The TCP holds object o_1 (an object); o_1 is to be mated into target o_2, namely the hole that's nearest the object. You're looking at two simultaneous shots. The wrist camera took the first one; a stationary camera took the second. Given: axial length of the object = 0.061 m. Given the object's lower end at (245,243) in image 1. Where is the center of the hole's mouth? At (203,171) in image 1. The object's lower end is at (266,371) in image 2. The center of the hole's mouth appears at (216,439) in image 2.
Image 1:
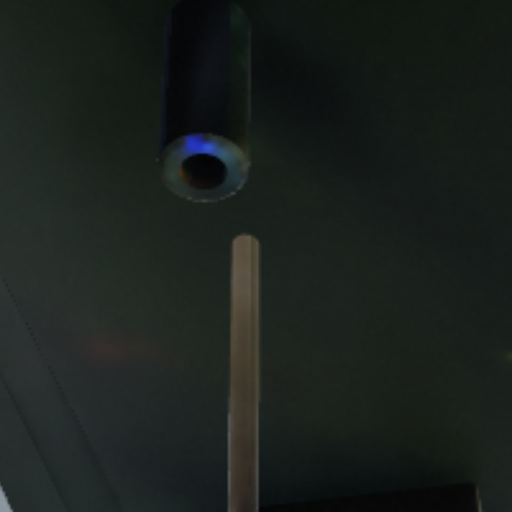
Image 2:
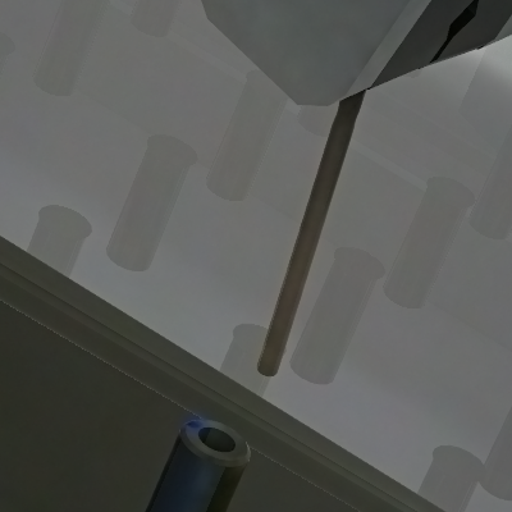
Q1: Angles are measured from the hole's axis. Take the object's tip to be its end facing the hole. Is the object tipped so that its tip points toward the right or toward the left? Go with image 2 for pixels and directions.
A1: Its tip points toward the right.
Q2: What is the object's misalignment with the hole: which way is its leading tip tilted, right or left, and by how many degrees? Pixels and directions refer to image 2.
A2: Right, 5 degrees
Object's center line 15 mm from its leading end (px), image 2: (310,231)
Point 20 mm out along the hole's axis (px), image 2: (292,266)
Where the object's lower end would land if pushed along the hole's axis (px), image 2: (239,432)
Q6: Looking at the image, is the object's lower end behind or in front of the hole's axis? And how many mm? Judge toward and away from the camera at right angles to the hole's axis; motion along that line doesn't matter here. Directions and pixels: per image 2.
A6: 2.8 mm behind
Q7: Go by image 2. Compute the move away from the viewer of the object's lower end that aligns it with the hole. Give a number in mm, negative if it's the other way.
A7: -2.8
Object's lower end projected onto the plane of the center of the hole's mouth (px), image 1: (246,174)
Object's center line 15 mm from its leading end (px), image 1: (244,382)
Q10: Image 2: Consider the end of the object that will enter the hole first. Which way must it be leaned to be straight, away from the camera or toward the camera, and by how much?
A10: Away from the camera, 3°
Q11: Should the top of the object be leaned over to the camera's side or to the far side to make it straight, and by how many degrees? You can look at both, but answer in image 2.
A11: To the camera's side, 3 degrees.
